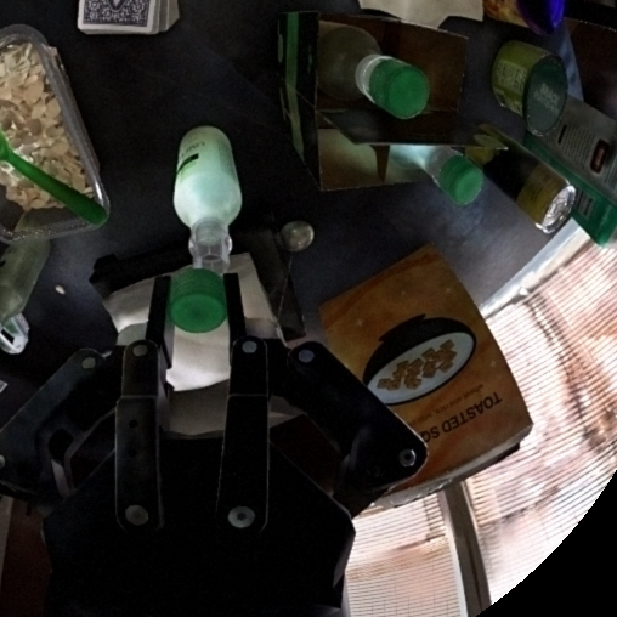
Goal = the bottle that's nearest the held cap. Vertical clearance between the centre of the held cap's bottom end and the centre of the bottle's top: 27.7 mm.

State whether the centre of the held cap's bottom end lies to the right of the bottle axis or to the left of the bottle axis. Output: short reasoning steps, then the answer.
Leading end at (198, 288), bottle at (211, 266)
Gap along the axis ≈ 27.7 mm
Pushed straight on, it lands at (197, 249)
Its miss has a component of 12.9 px left
Scale that way ≈ 1.87 px/mm
Offset = 12.9 / 1.87 = 6.9 mm
Final answer: Left

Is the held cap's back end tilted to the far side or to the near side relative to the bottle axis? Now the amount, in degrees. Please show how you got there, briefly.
If it were straight, the held cap would be seen about 48° from end-on
It's seen about 38° from end-on
Its back end leans 48 - 38 = 10° to the near side, so its leading end points to the far side
Final answer: Near side, 10°

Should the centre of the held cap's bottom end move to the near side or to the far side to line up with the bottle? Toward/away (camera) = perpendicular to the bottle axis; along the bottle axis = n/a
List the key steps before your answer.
Leading end at (198, 288), bottle at (211, 266)
Gap along the axis ≈ 27.7 mm
Pushed straight on, it lands at (197, 249)
Its miss has a component of 17.7 px to the near side
Scale that way ≈ 1.37 px/mm
Offset = 17.7 / 1.37 = 12.9 mm
Final answer: Far side
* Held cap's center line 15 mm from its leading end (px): (197, 309)
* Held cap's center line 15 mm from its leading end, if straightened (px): (198, 313)
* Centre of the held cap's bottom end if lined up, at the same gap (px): (213, 305)
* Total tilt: 9°
